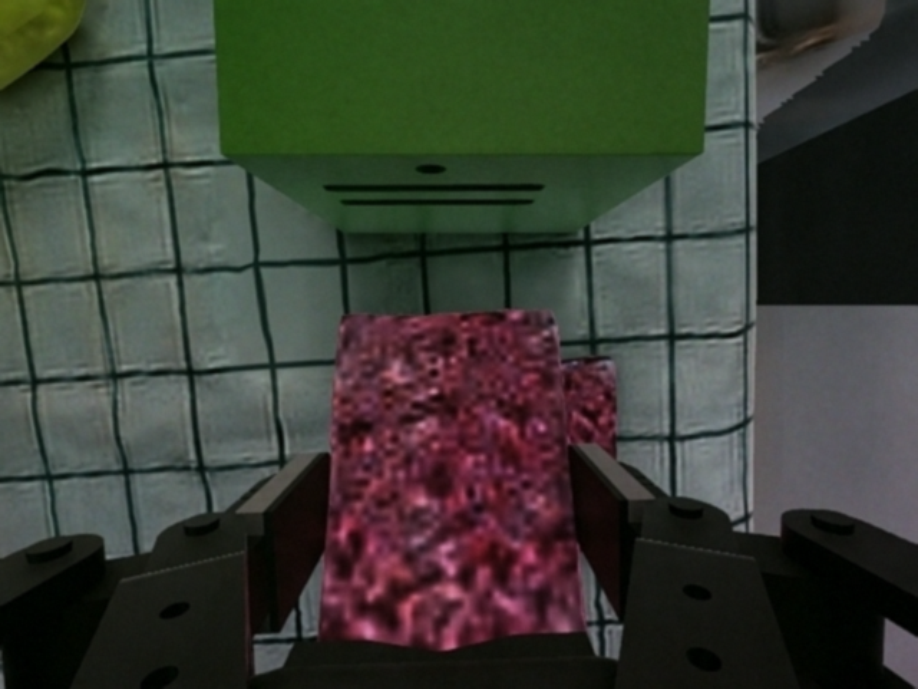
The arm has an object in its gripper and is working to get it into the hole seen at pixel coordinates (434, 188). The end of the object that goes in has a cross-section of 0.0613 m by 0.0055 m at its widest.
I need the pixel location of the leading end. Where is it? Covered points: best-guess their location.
[446, 312]

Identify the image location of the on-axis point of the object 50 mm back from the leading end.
[448, 499]

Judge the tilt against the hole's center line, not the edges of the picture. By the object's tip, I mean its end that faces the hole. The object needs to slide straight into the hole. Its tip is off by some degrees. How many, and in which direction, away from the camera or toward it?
23 degrees, away from the camera.

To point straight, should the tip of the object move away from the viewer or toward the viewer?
toward

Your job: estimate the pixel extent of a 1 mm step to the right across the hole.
3.5

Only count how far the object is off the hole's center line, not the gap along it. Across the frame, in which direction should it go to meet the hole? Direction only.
left

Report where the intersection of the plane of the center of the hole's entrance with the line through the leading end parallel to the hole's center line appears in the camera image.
[445, 182]

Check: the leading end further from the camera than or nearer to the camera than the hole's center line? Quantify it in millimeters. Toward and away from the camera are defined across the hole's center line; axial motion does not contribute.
Nearer, 5.9 mm

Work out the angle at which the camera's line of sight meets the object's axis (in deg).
68°

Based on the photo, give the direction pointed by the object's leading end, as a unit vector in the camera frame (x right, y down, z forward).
[-0.02, -0.95, 0.30]

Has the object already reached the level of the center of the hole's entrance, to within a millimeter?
No
